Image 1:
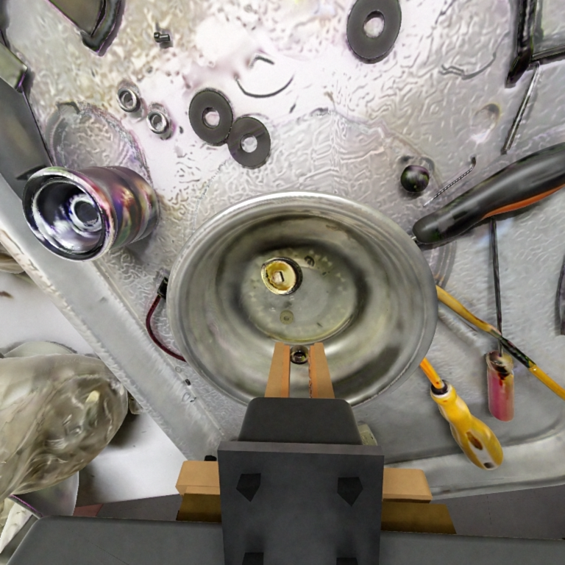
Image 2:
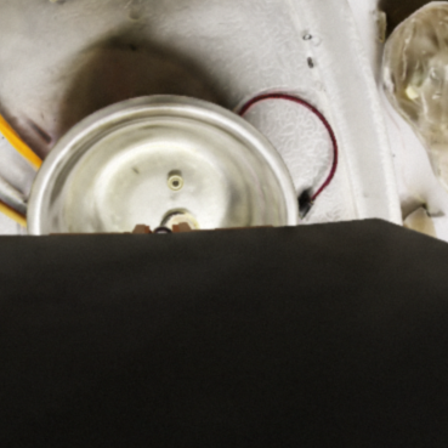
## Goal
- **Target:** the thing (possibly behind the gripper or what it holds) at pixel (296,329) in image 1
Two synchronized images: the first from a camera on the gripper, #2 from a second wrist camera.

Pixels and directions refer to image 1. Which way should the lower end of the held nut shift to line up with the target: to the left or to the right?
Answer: left
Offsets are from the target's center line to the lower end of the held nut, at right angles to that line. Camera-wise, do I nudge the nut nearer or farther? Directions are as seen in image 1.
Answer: nearer
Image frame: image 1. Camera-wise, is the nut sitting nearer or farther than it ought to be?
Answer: farther
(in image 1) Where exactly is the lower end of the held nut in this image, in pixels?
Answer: [299, 351]
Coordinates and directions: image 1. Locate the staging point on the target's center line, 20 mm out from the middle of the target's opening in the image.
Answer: [295, 355]
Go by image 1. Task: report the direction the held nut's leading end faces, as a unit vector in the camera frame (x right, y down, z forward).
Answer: [0.05, -0.56, 0.83]
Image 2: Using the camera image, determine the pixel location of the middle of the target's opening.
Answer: [164, 240]
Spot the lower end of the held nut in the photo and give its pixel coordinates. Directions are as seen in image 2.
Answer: [162, 235]
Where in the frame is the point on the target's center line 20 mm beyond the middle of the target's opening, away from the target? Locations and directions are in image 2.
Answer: [166, 259]
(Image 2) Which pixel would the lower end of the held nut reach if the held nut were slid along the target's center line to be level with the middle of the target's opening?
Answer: [161, 228]
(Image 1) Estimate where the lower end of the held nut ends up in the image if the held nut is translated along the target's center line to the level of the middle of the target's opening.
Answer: [299, 340]
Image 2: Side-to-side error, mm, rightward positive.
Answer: -1.0 mm
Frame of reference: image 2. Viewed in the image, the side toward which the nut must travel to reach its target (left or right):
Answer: Right
